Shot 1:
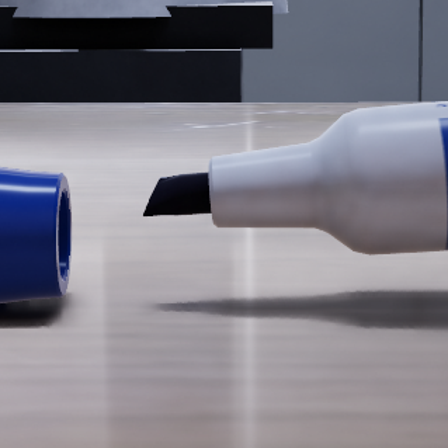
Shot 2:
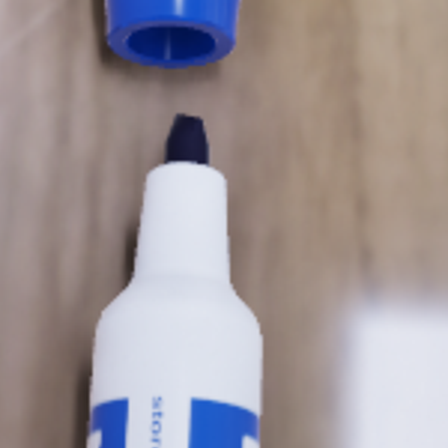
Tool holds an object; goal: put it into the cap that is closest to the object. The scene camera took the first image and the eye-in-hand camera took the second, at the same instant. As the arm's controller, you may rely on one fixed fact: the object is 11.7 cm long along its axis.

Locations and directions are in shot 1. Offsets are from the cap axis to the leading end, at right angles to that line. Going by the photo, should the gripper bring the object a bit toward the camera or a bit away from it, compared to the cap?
A bit toward the camera, 1.1 mm.

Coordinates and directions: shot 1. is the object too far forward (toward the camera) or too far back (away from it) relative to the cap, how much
too far back, 1.1 mm

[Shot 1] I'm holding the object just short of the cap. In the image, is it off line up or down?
up

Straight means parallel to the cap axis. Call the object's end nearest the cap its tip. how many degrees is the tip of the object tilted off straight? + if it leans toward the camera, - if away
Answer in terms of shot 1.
-2°

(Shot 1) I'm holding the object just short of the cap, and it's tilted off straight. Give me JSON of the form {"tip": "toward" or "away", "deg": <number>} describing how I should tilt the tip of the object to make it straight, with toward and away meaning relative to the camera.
{"tip": "toward", "deg": 2}

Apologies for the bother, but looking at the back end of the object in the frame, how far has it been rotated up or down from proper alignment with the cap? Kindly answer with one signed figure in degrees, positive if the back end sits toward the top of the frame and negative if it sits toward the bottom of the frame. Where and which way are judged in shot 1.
+4°

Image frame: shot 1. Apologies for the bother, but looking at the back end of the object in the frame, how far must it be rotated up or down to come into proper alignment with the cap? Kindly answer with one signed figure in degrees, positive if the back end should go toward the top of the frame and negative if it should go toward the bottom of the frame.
-4°

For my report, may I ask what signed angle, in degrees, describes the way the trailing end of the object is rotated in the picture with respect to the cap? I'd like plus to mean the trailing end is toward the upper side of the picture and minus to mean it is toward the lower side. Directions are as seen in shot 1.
+4°
